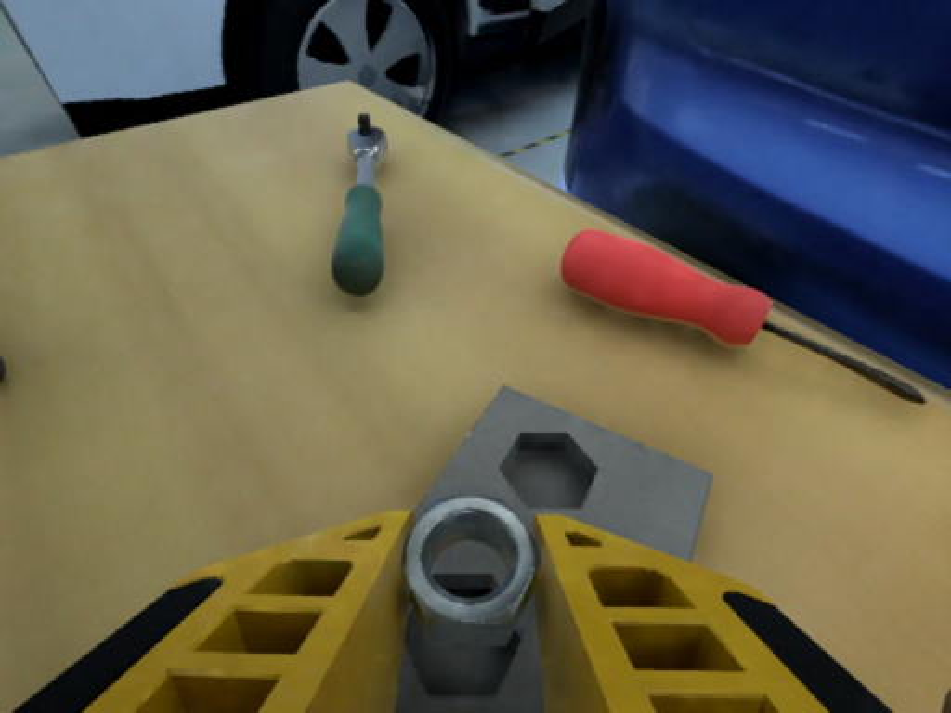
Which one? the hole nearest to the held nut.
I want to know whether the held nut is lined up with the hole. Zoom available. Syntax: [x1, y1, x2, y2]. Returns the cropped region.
[370, 393, 690, 713]
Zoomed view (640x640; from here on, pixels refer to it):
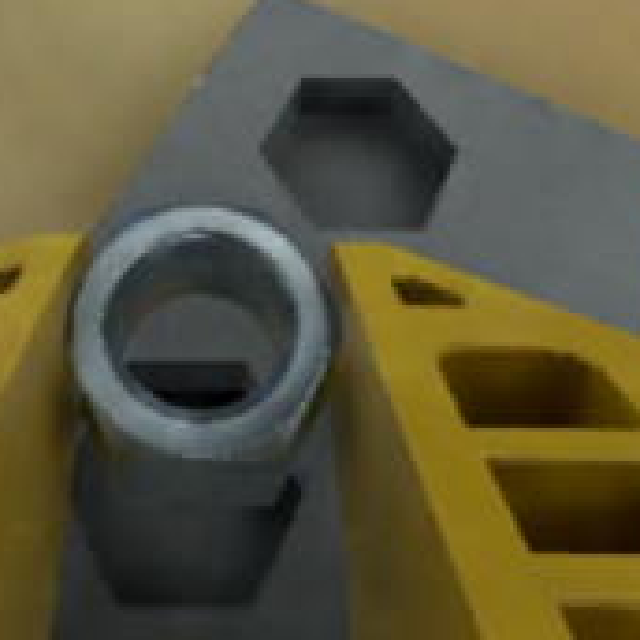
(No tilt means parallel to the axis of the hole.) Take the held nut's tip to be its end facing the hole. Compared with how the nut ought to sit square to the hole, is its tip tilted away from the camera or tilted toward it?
Toward it
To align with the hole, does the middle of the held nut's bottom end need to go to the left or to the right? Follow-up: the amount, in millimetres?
left, 1.8 mm
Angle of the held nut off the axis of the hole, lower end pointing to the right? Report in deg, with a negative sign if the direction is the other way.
-1
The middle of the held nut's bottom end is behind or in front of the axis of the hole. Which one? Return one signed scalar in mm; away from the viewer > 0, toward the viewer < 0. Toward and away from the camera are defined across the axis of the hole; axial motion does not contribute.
2.0
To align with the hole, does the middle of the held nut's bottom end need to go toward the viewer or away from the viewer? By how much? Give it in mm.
toward, 2.0 mm
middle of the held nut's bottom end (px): (199, 377)
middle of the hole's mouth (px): (185, 473)
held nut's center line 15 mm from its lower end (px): (201, 298)
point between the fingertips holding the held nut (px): (203, 281)
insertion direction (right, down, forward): [0.00, 0.70, 0.72]
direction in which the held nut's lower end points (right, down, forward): [-0.02, 0.74, 0.67]
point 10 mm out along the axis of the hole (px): (183, 445)
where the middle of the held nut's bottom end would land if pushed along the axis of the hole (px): (201, 451)
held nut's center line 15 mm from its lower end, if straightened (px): (197, 310)
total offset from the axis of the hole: 2.7 mm
